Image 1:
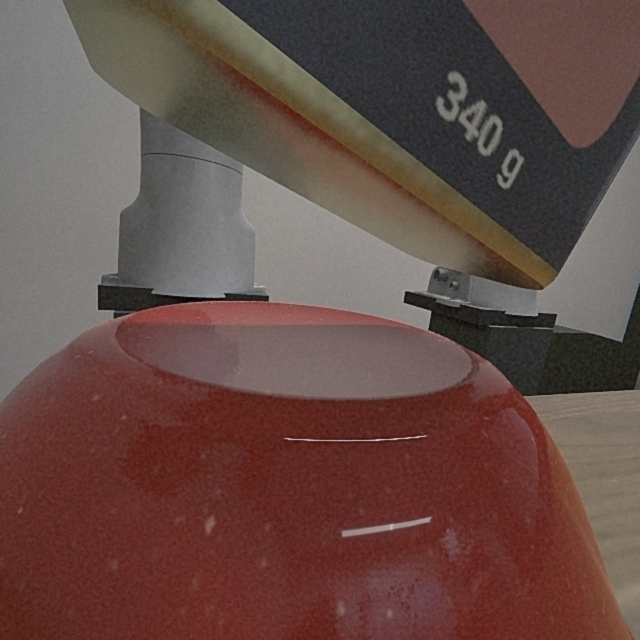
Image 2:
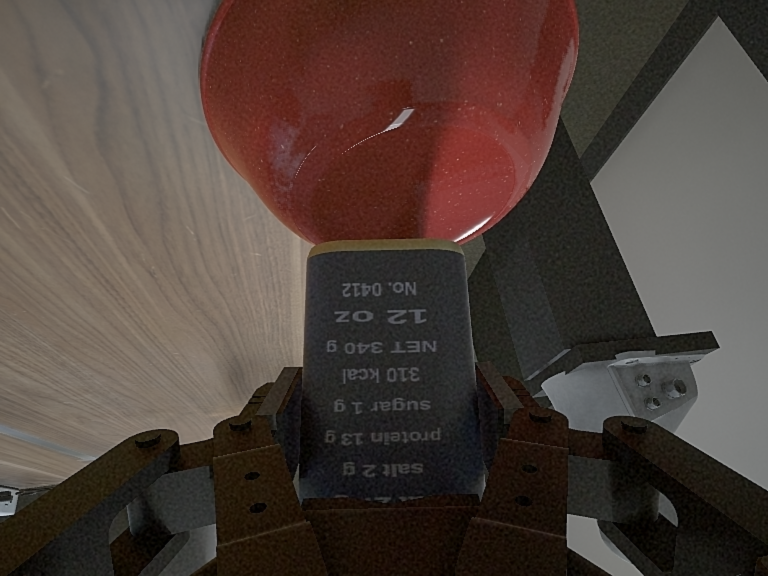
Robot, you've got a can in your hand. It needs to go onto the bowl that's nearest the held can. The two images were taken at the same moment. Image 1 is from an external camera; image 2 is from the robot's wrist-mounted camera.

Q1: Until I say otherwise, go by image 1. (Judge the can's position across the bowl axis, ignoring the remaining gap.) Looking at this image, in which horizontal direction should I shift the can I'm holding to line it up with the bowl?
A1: To the left.
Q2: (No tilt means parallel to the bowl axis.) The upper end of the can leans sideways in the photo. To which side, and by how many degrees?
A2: Right, 17°
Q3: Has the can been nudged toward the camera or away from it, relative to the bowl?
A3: Toward it
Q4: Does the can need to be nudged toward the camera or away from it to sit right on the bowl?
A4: Away from it
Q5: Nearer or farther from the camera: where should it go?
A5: farther
